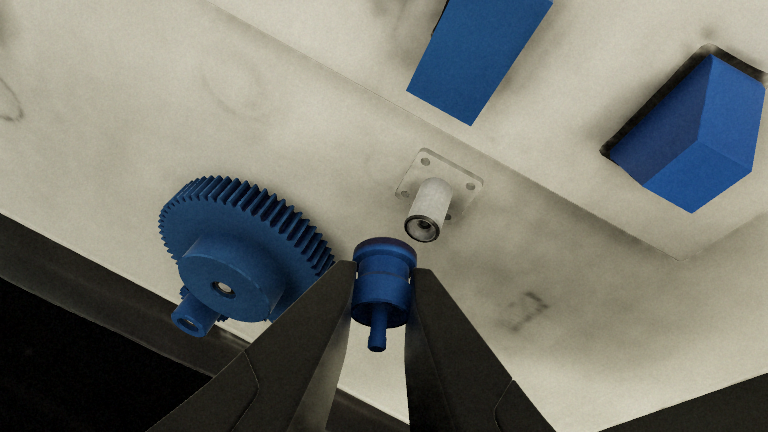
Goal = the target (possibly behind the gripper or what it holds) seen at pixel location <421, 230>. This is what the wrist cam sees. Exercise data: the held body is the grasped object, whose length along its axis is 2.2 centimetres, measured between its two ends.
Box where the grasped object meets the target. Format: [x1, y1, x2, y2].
[290, 190, 530, 430]
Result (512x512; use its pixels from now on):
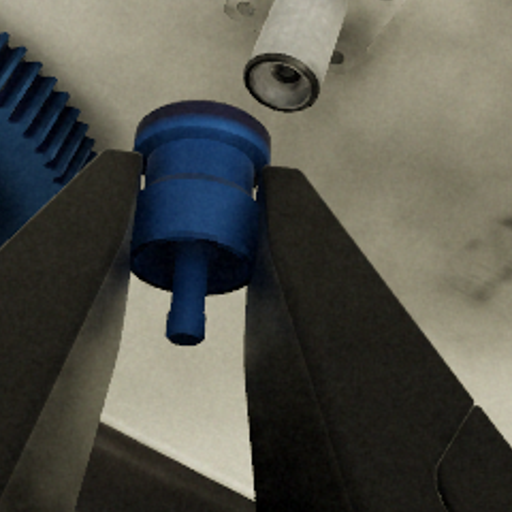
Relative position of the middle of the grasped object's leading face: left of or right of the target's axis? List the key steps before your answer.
Leading end at (203, 137), target at (279, 85)
Gap along the axis ≈ 7.0 mm
Pushed straight on, it lands at (223, 92)
Its miss has a component of 49.4 px left
Scale that way ≈ 9.22 px/mm
Offset = 49.4 / 9.22 = 5.4 mm
Answer: left
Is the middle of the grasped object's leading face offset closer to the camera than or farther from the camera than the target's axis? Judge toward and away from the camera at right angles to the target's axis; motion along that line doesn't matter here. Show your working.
Leading end at (203, 137), target at (279, 85)
Gap along the axis ≈ 7.0 mm
Pushed straight on, it lands at (223, 92)
Its miss has a component of 27.7 px farther from the camera
Scale that way ≈ 6.27 px/mm
Offset = 27.7 / 6.27 = 4.4 mm
Answer: farther
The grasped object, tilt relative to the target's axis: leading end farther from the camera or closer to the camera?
closer
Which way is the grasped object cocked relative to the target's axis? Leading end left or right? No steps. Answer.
left
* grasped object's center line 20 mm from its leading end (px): (186, 317)
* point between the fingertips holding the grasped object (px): (210, 181)
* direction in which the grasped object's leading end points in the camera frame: [0.08, -0.78, 0.62]
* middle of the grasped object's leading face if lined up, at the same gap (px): (262, 132)
